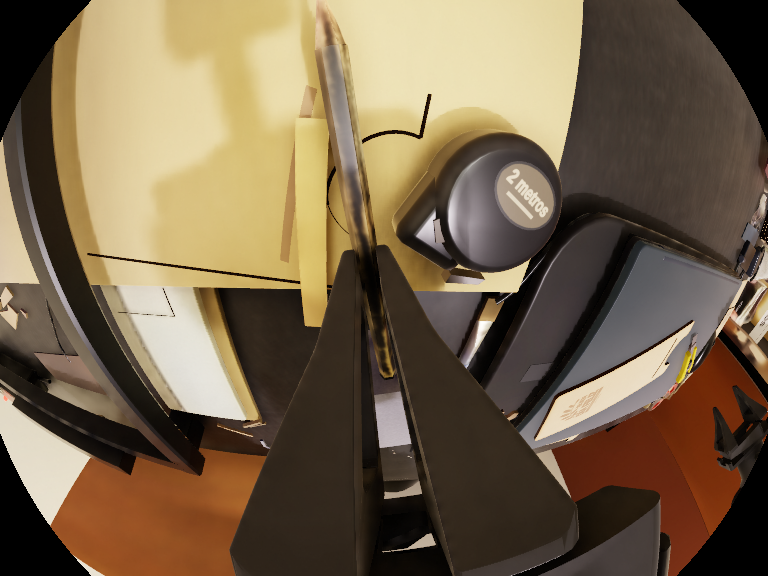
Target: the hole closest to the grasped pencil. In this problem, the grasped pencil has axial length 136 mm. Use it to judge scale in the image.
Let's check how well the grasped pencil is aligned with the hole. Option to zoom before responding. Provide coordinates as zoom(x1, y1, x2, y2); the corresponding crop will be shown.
zoom(340, 290, 440, 390)
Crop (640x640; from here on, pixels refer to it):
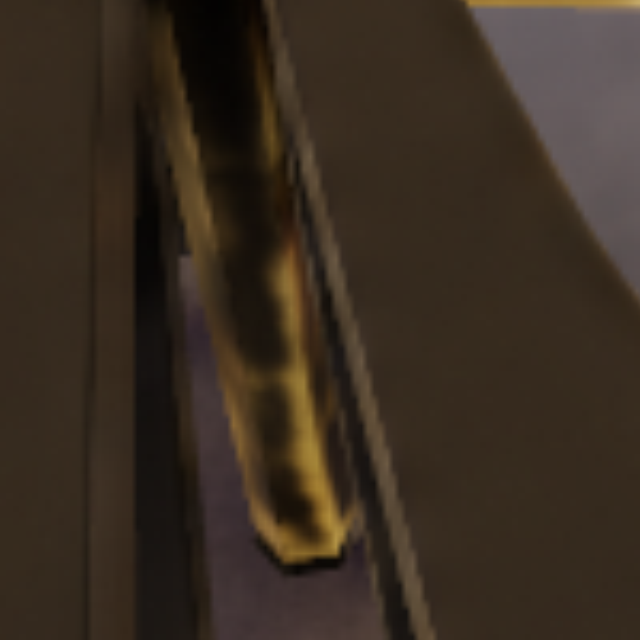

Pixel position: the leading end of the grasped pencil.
[305, 521]

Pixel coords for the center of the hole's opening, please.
[307, 533]

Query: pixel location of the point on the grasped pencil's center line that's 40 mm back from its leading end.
[233, 141]

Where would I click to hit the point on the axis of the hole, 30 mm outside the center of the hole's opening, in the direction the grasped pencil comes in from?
[252, 239]

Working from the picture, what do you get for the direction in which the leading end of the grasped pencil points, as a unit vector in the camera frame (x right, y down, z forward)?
[0.11, 0.74, 0.67]

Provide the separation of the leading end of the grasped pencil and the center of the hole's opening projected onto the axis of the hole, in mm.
4 mm

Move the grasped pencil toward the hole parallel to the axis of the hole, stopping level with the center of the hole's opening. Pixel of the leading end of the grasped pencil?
[311, 550]

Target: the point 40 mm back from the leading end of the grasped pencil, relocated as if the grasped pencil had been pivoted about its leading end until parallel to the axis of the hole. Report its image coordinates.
[223, 83]

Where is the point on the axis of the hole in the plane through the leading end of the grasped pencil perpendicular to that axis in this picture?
[302, 503]

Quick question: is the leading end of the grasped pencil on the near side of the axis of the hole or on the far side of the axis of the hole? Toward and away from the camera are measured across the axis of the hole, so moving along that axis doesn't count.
Near side

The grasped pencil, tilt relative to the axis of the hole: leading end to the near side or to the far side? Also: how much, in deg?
Far side, 7°

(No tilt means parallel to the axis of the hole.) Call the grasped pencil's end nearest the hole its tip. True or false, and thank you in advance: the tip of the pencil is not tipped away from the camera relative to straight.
False
